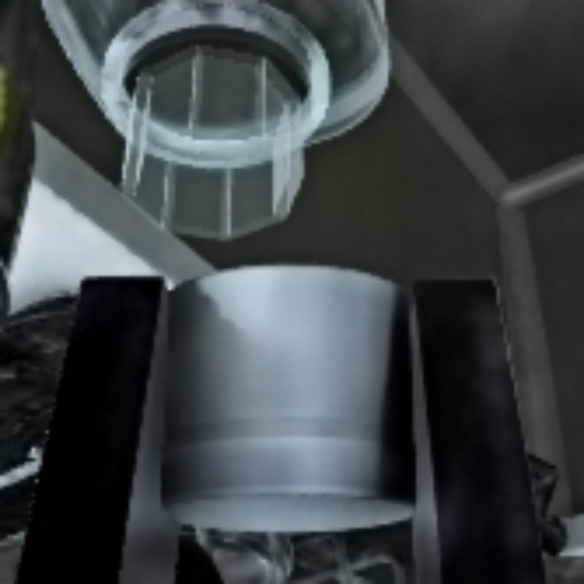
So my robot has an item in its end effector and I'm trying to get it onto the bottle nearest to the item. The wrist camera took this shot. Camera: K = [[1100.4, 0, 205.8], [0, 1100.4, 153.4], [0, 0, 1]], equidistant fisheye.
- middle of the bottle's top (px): x=210, y=186
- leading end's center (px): x=285, y=309
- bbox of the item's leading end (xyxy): [157, 262, 414, 346]
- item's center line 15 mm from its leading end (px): x=286, y=472
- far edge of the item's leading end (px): x=279, y=346
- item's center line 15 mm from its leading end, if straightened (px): x=284, y=458
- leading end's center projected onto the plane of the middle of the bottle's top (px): x=286, y=189

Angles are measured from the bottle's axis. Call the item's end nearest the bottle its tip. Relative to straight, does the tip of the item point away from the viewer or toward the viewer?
toward

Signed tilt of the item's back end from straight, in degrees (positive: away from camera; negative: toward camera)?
+15°

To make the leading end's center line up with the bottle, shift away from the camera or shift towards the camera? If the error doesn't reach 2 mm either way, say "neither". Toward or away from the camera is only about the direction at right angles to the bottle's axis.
neither

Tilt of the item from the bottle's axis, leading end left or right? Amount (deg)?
left, 1°

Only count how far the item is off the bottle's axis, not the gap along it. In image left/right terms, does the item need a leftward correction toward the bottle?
Yes

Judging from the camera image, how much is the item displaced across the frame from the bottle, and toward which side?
7 mm toward the right
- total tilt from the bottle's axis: 15°
